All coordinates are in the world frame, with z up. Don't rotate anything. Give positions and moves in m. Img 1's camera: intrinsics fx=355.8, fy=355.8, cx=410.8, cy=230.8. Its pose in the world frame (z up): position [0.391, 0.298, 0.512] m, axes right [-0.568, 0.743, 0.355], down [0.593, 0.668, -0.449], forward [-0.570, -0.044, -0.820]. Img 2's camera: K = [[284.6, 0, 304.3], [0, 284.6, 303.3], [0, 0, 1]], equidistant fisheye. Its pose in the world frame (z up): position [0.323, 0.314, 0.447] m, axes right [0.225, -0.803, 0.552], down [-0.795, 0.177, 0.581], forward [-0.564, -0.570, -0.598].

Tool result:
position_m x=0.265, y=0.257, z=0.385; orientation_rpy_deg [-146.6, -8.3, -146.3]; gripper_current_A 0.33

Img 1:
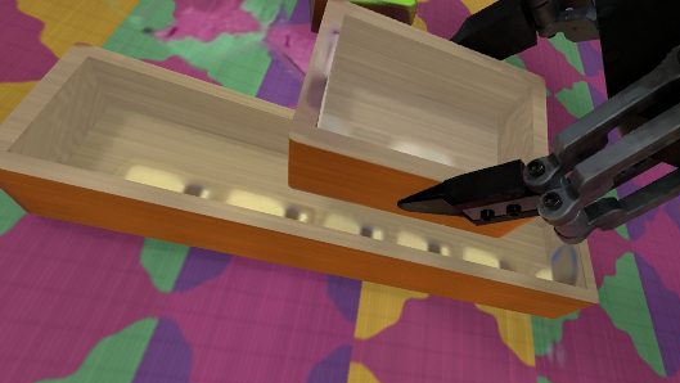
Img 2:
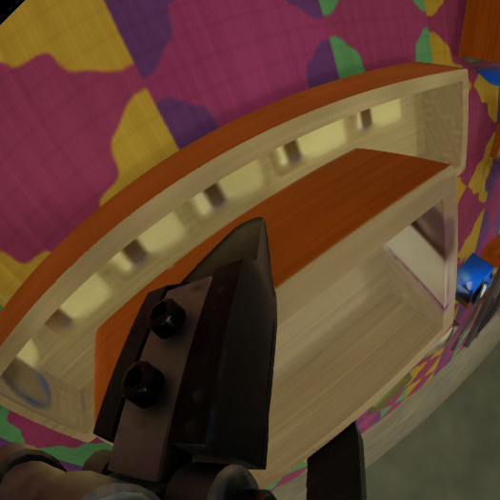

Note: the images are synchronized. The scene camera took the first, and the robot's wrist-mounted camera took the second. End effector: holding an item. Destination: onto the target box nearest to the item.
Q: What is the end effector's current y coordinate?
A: 0.257

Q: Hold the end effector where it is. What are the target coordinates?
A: x=0.265, y=0.257, z=0.385
